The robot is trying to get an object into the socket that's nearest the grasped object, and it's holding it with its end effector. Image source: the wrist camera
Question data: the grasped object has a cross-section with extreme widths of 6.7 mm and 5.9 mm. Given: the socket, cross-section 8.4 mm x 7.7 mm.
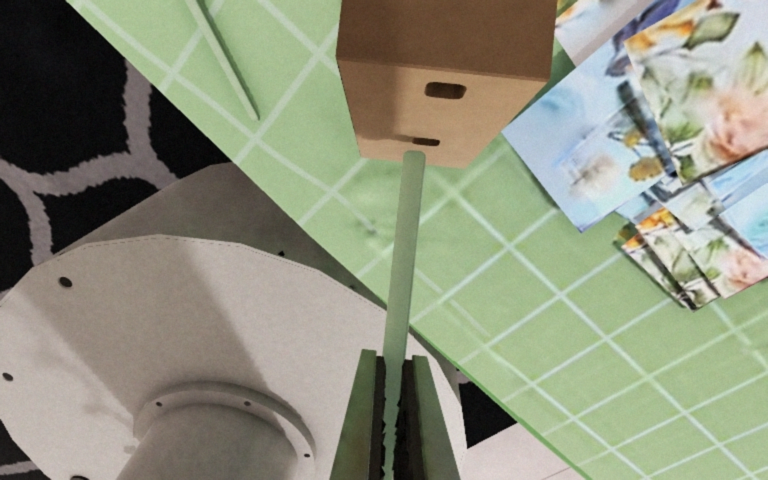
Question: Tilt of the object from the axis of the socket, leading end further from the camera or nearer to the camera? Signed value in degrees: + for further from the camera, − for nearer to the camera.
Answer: 11
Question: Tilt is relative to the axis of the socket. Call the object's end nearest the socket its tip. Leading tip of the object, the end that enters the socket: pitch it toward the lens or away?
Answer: Toward the lens
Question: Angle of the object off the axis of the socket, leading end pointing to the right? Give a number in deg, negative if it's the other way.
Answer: 0
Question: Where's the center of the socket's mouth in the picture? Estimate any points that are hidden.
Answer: (425, 142)
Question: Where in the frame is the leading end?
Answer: (415, 153)
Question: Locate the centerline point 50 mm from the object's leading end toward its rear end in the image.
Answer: (397, 320)
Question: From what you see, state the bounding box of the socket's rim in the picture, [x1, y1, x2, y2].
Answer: [411, 137, 440, 146]
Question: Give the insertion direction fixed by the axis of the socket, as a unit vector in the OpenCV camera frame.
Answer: [0.11, -0.99, 0.03]
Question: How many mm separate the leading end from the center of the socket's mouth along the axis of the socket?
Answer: 4.4 mm
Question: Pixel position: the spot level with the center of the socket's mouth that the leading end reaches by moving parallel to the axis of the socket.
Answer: (416, 139)
